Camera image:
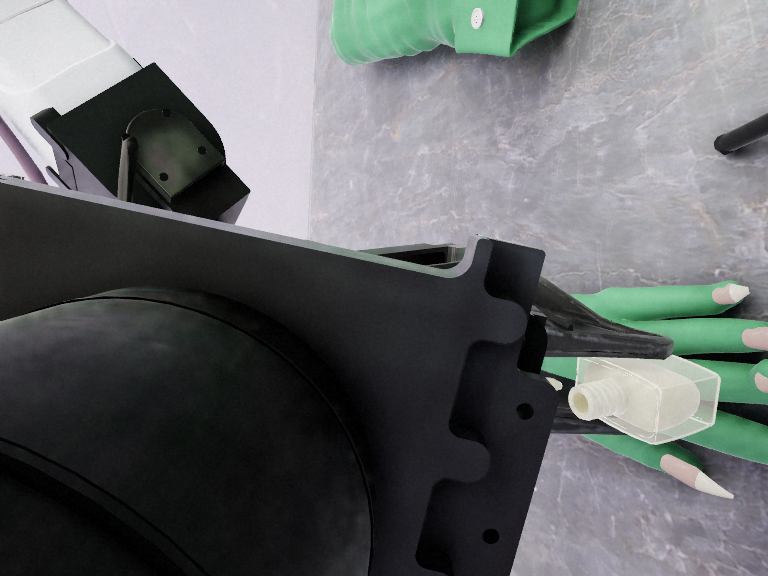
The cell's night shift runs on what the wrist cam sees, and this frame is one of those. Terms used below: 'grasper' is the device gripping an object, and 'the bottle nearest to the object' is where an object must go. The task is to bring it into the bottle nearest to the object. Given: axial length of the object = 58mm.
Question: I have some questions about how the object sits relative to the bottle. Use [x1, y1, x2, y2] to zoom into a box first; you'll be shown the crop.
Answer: [520, 330, 630, 440]
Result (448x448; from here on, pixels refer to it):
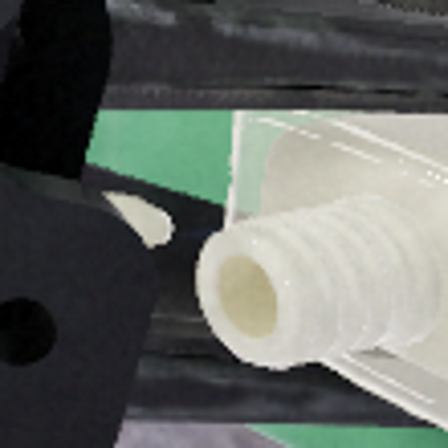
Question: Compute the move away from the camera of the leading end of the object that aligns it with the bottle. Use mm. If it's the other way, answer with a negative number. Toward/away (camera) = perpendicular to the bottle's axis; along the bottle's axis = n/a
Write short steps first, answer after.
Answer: Leading end at (164, 226), bottle at (243, 296)
Gap along the axis ≈ 3.4 mm
Pushed straight in, it lands at (197, 221)
Its miss has a component of 29.0 px farther from the camera
Scale that way ≈ 8.68 px/mm
Offset = 29.0 / 8.68 = 3.3 mm
Final answer: -3.3
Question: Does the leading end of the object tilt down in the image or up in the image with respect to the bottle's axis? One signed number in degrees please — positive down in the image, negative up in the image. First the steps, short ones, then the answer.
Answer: Leading end at (164, 226)
10 mm back along its center line: (58, 212)
If it were straight, that would be at (64, 241)
The difference has a component of 30.2 px up in the image
At about 13.05 px/mm, that's 30.2 / 13.05 = 2.3 mm
Its rear end leans asin(2.3 / 10) = 13° that way, so its leading end points down in the image
Final answer: 13
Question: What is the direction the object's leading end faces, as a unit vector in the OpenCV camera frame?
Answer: [0.93, 0.17, 0.32]
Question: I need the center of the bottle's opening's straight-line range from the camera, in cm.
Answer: 19.7 cm
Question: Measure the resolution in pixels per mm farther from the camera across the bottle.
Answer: 8.9
